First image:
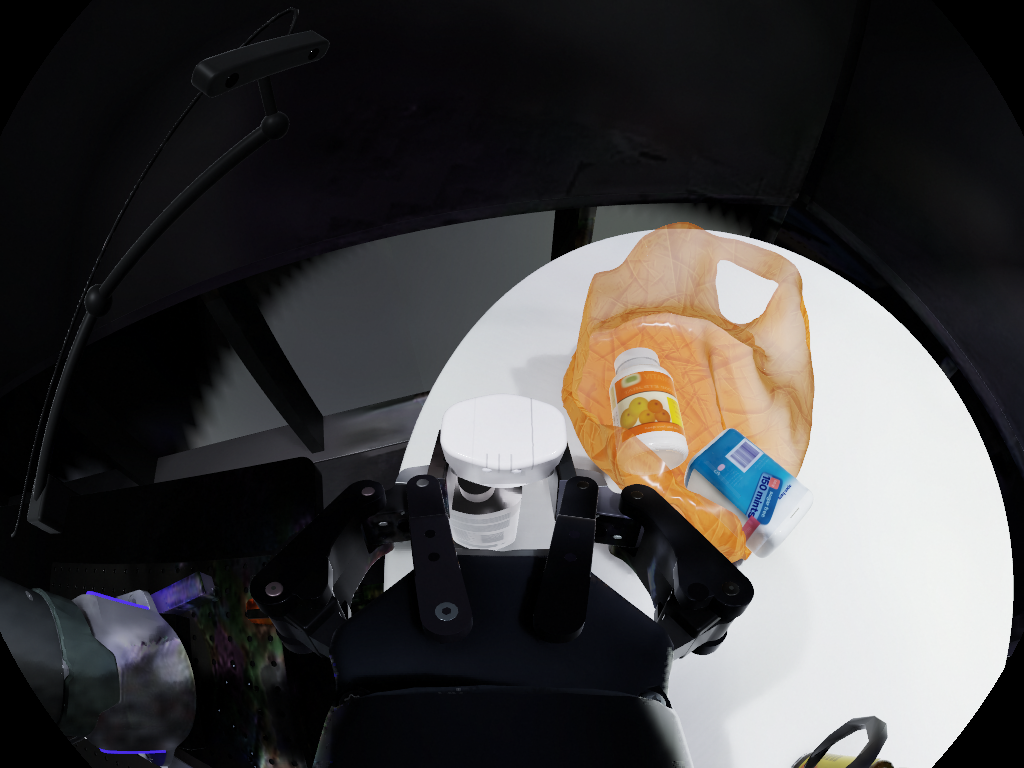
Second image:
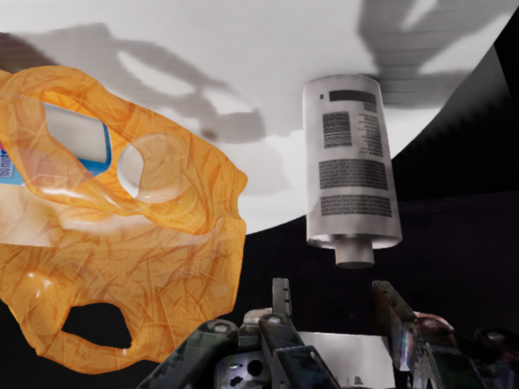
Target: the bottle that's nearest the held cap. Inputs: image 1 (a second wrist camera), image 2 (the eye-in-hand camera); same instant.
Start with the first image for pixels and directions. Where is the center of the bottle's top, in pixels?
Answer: [476, 477]
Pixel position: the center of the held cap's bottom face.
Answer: [502, 452]
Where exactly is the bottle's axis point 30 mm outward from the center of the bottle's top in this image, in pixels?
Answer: [472, 449]
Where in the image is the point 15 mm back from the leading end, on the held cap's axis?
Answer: [503, 435]
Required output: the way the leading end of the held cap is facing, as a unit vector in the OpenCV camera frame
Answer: [-0.05, 0.56, 0.83]
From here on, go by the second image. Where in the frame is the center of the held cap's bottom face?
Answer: [334, 334]
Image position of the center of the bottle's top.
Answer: [355, 265]
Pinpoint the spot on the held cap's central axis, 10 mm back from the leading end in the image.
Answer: [335, 359]
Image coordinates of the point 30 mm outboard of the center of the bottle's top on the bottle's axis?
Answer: [360, 332]
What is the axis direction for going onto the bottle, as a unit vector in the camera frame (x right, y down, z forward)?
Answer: [0.03, -0.92, 0.40]
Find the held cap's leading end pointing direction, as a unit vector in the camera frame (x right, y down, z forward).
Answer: [0.05, -0.91, 0.42]
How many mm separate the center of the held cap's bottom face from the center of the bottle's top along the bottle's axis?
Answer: 31 mm
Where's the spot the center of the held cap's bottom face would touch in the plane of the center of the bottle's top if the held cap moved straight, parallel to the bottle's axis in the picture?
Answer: [330, 264]
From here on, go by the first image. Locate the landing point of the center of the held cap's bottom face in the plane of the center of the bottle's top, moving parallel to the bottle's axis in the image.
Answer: [502, 480]
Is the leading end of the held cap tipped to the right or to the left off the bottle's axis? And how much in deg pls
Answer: 1.1° left
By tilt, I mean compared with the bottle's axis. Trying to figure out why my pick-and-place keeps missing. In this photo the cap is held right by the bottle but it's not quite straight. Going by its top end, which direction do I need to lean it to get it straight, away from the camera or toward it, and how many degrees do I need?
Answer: Away from the camera, 1.6°
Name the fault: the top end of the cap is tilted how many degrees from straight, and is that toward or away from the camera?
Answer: 1.6 degrees toward the camera
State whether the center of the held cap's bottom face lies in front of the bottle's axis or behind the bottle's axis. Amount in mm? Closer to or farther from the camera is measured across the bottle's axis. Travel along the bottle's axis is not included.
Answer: 3 mm in front
